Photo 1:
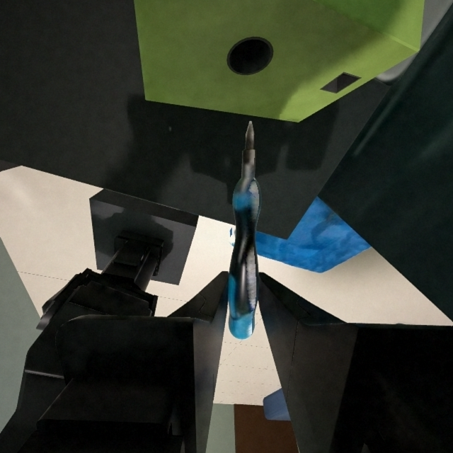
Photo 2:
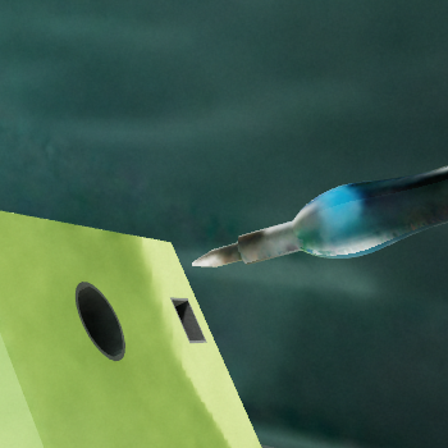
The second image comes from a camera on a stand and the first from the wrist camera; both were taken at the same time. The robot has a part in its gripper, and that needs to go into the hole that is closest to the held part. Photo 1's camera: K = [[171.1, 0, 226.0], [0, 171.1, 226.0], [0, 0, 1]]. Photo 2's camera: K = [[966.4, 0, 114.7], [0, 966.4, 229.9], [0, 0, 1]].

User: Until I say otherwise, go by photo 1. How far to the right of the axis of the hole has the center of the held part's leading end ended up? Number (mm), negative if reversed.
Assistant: -0.5
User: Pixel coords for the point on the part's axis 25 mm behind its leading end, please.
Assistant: (247, 181)
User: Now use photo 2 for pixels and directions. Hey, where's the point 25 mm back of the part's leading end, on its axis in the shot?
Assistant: (306, 233)
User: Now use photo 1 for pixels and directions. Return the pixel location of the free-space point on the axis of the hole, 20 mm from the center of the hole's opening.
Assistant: (251, 110)
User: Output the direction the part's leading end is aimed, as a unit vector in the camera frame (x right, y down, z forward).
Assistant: [0.01, -0.94, -0.33]
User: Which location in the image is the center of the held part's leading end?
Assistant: (250, 121)
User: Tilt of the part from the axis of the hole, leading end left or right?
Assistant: right
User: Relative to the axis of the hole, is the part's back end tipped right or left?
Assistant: left
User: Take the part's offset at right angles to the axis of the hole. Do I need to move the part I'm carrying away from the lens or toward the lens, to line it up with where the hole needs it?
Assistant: I need to move it away from the lens.
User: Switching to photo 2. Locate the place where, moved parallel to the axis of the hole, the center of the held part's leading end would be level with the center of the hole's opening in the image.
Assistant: (95, 314)
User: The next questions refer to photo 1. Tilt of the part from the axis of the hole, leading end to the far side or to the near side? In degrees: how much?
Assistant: 10° to the near side
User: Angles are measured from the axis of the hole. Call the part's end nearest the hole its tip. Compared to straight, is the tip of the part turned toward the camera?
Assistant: Yes
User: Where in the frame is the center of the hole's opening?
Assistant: (249, 58)
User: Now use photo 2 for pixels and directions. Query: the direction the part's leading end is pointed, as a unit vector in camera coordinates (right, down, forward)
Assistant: [-0.89, 0.26, 0.38]
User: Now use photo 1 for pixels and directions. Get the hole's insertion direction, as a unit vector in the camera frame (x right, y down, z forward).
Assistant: [-0.06, -0.99, -0.15]
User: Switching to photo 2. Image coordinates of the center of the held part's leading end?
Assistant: (192, 264)
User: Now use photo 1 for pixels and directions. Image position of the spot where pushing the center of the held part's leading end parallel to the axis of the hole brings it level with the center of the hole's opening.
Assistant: (248, 54)
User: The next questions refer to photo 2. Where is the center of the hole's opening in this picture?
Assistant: (100, 320)
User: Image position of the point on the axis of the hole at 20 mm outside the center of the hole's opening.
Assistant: (177, 281)
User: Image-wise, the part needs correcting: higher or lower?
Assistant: Lower
